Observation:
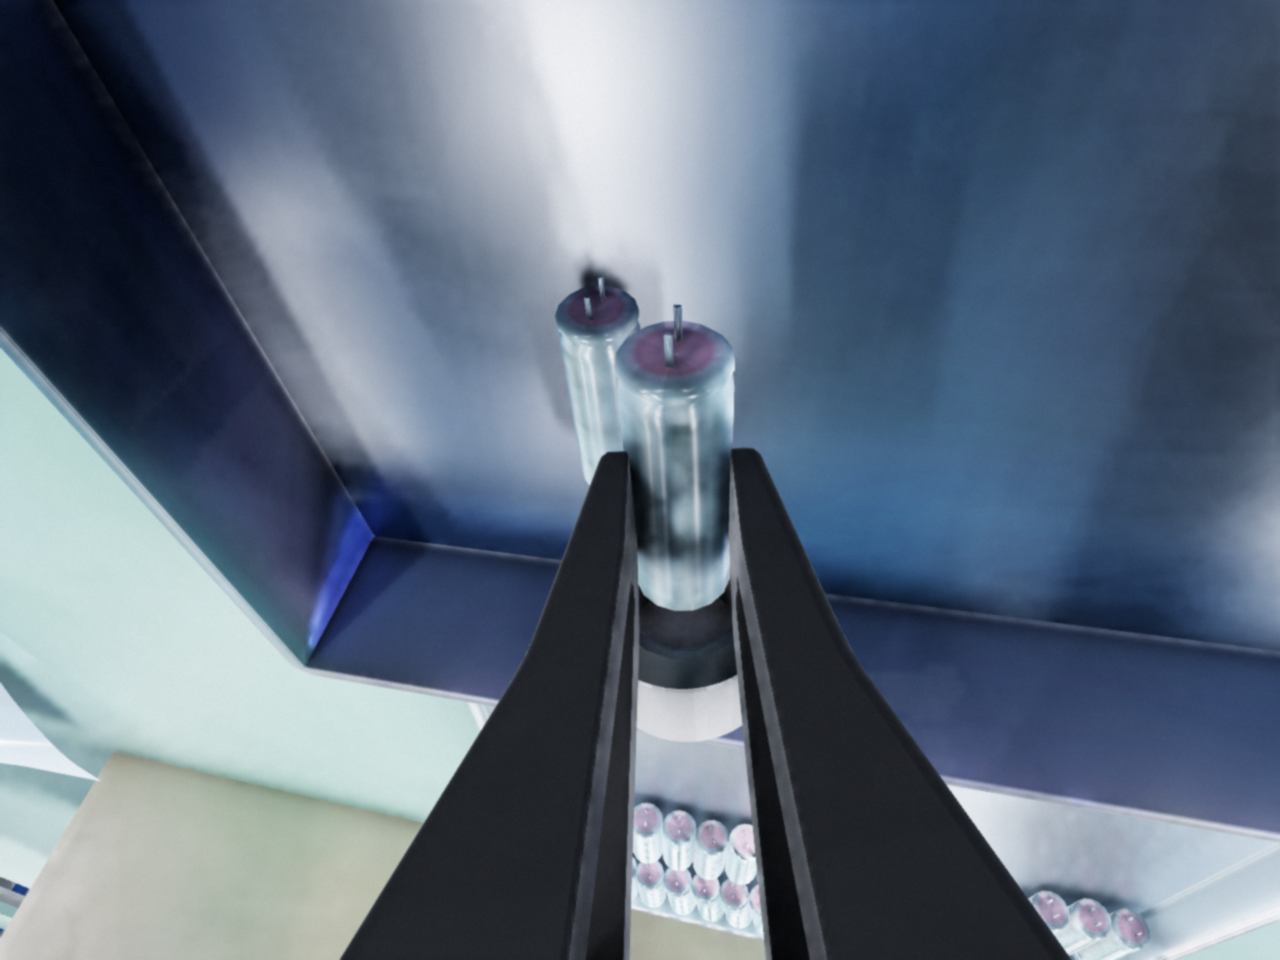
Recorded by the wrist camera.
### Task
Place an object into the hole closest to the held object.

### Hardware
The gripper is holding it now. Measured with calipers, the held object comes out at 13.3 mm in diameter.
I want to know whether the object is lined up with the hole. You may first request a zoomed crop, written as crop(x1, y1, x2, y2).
crop(450, 260, 880, 690)
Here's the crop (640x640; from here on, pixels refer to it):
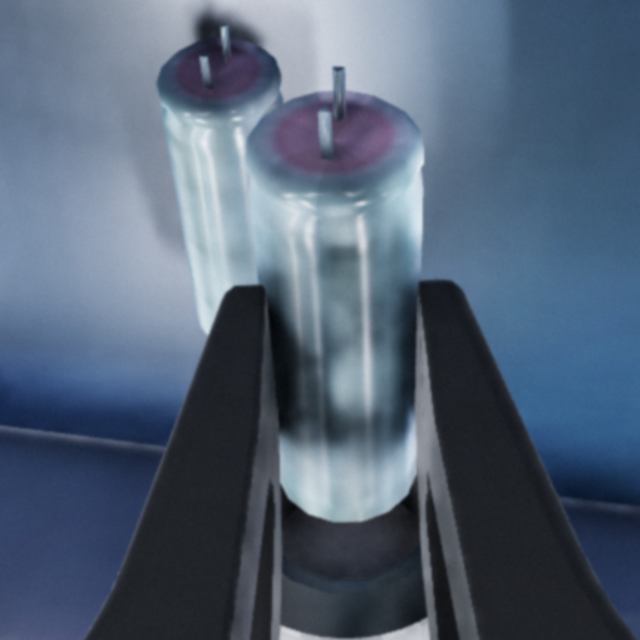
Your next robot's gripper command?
Swing the object's back end 5° nearer to the camera, pivoting on its leading end. Shift the object 2.1 mm nearer to the camera. Then slide it straight in.
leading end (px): [346, 471]
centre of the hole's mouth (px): [346, 504]
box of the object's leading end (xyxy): [279, 419, 415, 527]
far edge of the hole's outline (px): [341, 434]
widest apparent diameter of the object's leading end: 138 px
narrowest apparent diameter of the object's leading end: 108 px
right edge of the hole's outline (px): [432, 498]
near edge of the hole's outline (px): [352, 580]
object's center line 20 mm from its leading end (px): [341, 328]
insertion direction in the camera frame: [0.08, 0.64, 0.77]
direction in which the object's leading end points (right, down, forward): [0.06, 0.70, 0.71]
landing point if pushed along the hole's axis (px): [348, 485]
